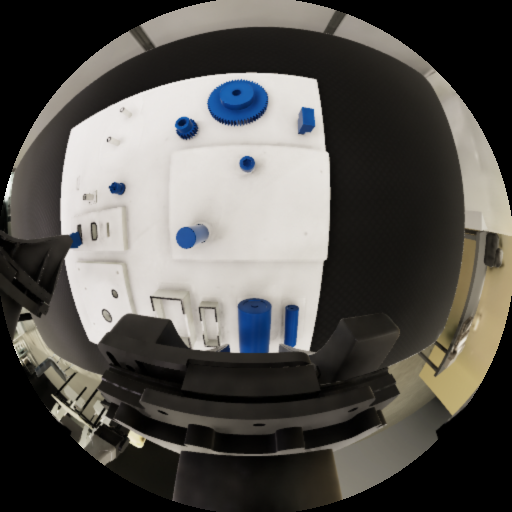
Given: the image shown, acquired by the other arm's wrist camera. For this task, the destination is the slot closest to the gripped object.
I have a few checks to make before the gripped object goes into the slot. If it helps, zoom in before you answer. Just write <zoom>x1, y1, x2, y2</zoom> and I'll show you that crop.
<zoom>30, 180, 130, 280</zoom>
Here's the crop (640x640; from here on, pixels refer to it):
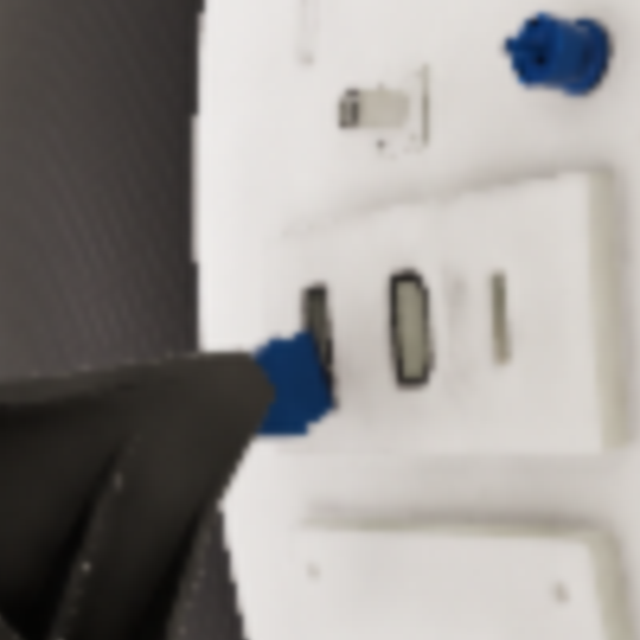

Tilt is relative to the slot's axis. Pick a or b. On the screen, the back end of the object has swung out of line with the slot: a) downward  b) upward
a

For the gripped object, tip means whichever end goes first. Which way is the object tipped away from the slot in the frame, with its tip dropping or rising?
rising

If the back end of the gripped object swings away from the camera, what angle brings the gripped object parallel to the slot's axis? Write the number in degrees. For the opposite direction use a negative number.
-1

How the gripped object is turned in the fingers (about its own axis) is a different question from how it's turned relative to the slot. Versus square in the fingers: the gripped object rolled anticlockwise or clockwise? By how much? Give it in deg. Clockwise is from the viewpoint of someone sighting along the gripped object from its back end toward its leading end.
Can't tell exactly from this view: somewhere between 7 degrees clockwise and 28 degrees anticlockwise. I'd look again from closer, or from another side.

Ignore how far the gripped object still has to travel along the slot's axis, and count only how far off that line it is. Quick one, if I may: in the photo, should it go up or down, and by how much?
Up, 6.2 mm

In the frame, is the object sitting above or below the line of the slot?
Below

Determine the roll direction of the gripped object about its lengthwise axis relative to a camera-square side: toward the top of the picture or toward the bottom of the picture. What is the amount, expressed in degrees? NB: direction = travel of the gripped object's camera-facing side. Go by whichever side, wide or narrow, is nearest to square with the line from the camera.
Unclear from this view: probably between 19 degrees up and 15 degrees down. I'd look again from closer, or from another side.

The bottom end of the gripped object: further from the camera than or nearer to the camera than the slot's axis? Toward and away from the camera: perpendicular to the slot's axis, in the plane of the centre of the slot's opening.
Nearer

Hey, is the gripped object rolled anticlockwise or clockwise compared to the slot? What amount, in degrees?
Unclear from this view: probably between 5 degrees clockwise and 29 degrees anticlockwise. I'd look again from closer, or from another side.
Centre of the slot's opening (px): (317, 341)
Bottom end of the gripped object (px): (319, 371)
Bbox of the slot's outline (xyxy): [306, 295, 329, 387]
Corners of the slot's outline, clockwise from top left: (306, 298), (322, 295), (329, 385), (313, 387)
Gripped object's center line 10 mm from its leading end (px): (285, 387)
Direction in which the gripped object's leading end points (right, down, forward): [0.00, -0.39, 0.92]
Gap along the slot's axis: 7.5 mm
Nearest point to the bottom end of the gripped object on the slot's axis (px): (292, 345)
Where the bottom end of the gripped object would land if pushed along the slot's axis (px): (344, 366)
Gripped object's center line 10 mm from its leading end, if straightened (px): (284, 378)
